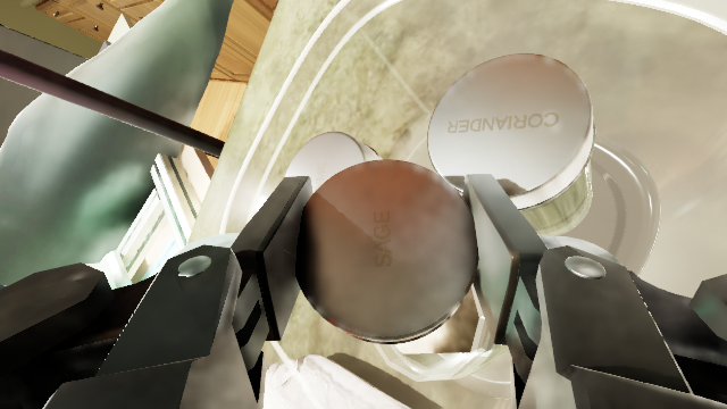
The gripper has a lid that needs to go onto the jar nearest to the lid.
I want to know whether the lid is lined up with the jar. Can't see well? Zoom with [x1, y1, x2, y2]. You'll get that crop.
[250, 69, 590, 409]
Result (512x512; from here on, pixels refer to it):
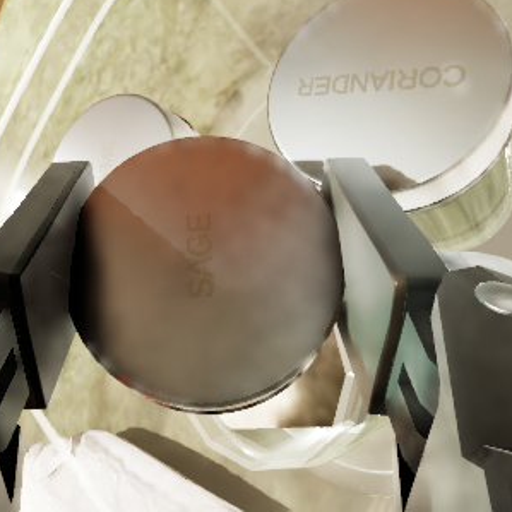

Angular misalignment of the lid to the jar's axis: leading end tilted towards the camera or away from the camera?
Away

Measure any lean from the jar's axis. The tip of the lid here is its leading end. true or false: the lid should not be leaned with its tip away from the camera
true

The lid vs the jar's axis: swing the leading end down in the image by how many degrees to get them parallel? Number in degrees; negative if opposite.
-10

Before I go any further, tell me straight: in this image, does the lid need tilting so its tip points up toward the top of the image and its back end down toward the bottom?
Yes

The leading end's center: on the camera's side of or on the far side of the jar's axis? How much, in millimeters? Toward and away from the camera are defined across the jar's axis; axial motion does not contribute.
2.5 mm to the far side

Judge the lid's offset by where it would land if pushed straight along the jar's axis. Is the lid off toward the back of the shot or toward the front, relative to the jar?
Toward the back

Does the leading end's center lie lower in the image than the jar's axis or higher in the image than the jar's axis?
Higher

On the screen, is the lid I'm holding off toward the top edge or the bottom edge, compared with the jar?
top
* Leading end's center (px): [205, 279]
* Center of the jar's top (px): [253, 363]
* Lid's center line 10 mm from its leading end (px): [201, 263]
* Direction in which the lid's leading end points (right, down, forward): [0.13, 0.40, 0.91]
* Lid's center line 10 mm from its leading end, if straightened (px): [174, 273]
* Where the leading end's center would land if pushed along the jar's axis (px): [243, 287]
